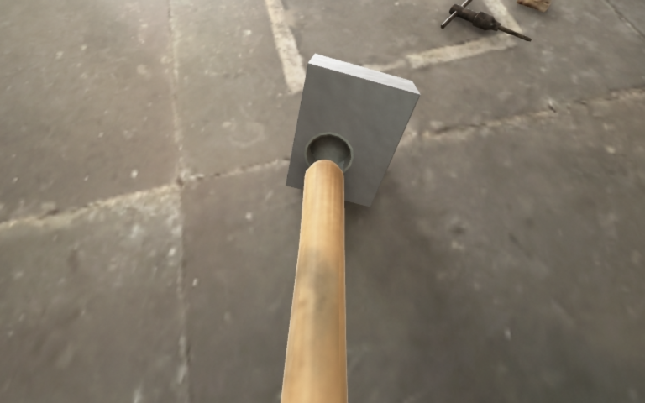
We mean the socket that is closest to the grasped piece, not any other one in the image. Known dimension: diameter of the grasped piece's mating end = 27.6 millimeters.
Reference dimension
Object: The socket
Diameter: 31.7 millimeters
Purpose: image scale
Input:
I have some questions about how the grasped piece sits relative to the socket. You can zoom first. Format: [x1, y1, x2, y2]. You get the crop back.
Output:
[200, 110, 410, 320]
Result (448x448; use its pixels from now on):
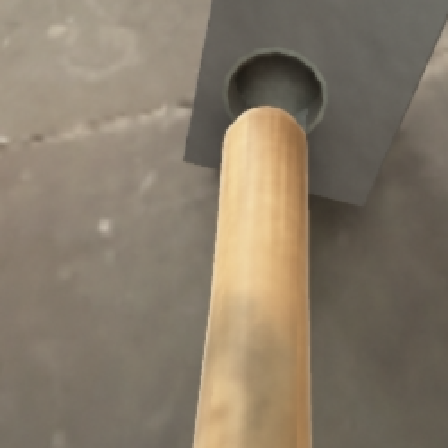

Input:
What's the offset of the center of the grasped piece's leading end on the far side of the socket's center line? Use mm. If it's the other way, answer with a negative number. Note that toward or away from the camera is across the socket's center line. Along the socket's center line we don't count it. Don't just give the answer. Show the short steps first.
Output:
Leading end at (265, 130), socket at (274, 97)
Gap along the axis ≈ 3.8 mm
Pushed straight in, it lands at (266, 125)
Its miss has a component of 28.9 px further from the camera
Scale that way ≈ 2.59 px/mm
Offset = 28.9 / 2.59 = 11.2 mm
Final answer: 11.2

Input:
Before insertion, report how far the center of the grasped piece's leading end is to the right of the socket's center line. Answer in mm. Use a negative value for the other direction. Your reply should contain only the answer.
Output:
-0.9

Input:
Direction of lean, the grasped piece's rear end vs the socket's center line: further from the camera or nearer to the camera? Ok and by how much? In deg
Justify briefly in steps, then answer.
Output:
If it were straight, the grasped piece would be seen about 31° from end-on
It's seen about 41° from end-on
Its rear end leans 41 - 31 = 10° further from the camera, so its leading end points nearer to the camera
Final answer: Further, 10°
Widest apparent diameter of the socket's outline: 95 px
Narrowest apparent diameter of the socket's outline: 85 px
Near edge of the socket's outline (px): (283, 52)
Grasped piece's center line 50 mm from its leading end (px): (266, 248)
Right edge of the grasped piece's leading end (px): (298, 134)
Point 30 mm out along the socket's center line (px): (265, 144)
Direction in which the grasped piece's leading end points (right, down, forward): [0.00, -0.74, 0.67]
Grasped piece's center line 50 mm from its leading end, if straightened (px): (247, 224)
